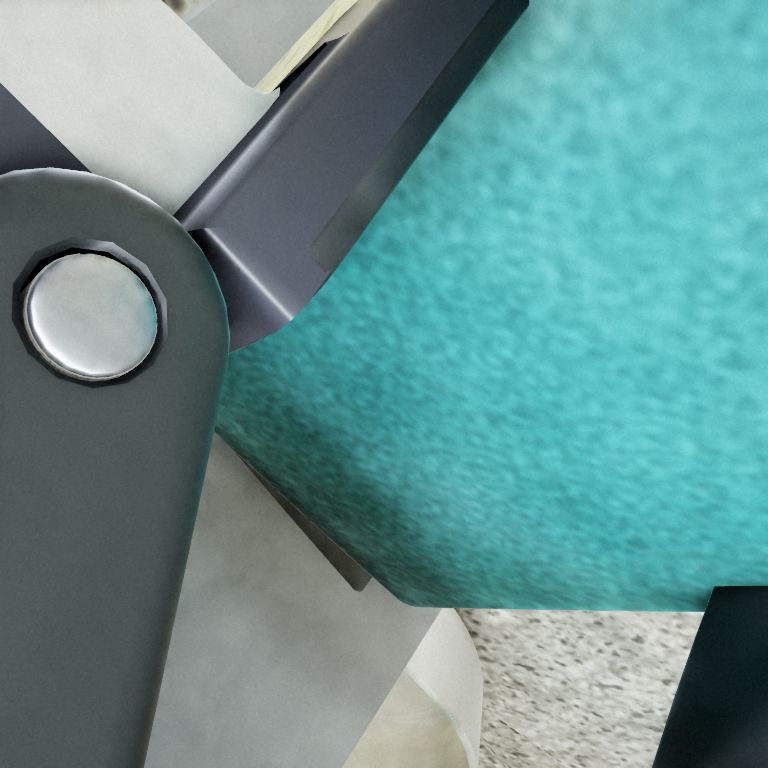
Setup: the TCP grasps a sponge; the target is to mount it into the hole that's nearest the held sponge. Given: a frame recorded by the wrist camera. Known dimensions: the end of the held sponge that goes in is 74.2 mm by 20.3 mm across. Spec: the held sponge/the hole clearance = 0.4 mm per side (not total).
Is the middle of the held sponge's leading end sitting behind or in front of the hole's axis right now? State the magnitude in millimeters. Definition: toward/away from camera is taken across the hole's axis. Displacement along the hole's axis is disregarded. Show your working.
Leading end at [280, 422], hole at [273, 411]
Gap along the axis ≈ 9.4 mm
Pushed straight in, it lands at [248, 420]
Its miss has a component of 23.6 px toward the viewer
Scale that way ≈ 5.17 px/mm
Offset = 23.6 / 5.17 = 4.6 mm
Final answer: 4.6 mm in front
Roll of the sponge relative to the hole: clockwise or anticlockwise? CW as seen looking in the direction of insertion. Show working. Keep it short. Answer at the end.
Across its leading end, its midline runs from [105, 262] to [425, 555]
Matched to the hole, that would run from [114, 254] to [420, 563]
So it's rolled about 3° anticlockwise
Final answer: Anticlockwise
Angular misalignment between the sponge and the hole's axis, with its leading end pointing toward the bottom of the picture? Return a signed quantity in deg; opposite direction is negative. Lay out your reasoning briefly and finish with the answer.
Leading end at [280, 422]
50 mm back along its center line: [509, 346]
If it were straight, that would be at [529, 437]
The difference has a component of 89.6 px toward the top of the picture
At about 9.13 px/mm, that's 89.6 / 9.13 = 9.8 mm
Its rear end leans asin(9.8 / 50) = 11° that way, so its leading end points toward the bottom of the picture
Final answer: +11
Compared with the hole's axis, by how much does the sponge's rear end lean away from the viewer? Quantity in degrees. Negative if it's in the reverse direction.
-3
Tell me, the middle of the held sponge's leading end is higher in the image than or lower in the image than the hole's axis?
Lower
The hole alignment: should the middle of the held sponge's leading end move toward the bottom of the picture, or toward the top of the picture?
Up
